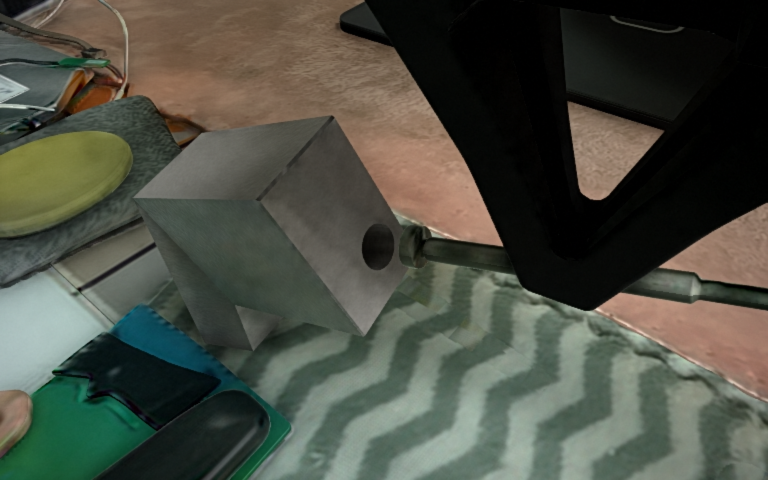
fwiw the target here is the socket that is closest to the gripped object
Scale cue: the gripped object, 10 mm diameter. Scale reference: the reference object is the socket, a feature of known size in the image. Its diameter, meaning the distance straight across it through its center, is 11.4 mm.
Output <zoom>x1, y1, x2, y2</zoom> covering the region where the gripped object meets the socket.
<zoom>310, 180, 510, 380</zoom>
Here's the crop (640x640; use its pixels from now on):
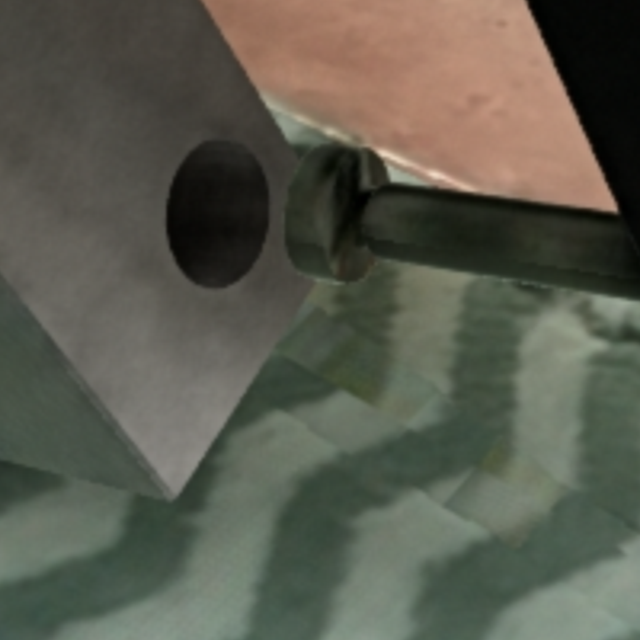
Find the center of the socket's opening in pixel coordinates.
[219, 213]
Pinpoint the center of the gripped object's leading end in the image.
[311, 209]
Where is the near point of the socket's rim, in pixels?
[165, 208]
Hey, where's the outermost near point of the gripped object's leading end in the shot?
[275, 206]
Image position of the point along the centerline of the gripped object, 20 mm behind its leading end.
[564, 247]
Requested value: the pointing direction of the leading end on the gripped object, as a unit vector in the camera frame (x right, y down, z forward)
[-0.83, -0.12, 0.55]
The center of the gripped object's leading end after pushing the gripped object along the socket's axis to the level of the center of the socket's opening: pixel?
[241, 203]
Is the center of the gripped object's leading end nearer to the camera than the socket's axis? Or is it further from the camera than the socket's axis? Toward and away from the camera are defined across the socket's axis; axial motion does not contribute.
further
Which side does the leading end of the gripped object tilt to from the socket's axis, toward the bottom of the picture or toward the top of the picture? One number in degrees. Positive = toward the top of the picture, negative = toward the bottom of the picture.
+3
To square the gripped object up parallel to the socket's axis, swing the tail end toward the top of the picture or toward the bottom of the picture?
up
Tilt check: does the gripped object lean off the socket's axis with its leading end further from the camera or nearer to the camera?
nearer
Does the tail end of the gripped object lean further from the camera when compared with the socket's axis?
yes
